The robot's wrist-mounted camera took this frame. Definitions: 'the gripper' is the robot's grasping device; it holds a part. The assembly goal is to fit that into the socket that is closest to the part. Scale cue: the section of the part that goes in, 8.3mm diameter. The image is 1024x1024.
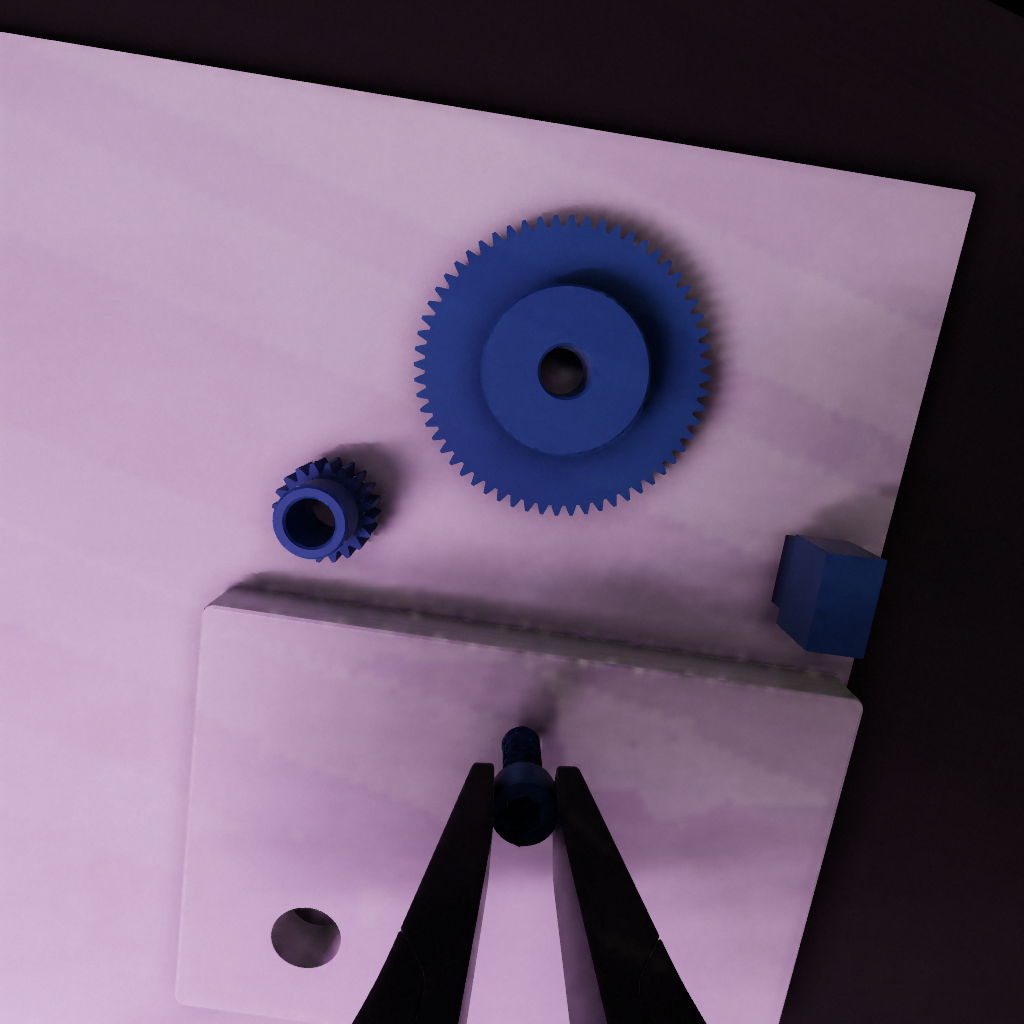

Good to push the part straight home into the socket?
No. Swing the part's back end 3.0 degrees away from the camera, pivoting on its leading end. Shift the part 3.0 mm away from the camera. Then push it straight in.
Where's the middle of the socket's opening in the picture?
(521, 745)
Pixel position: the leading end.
(521, 742)
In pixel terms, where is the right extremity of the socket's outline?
(541, 745)
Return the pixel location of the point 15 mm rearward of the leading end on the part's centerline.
(522, 776)
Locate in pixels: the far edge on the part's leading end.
(521, 760)
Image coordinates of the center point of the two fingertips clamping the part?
(518, 778)
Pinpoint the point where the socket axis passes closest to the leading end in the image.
(521, 754)
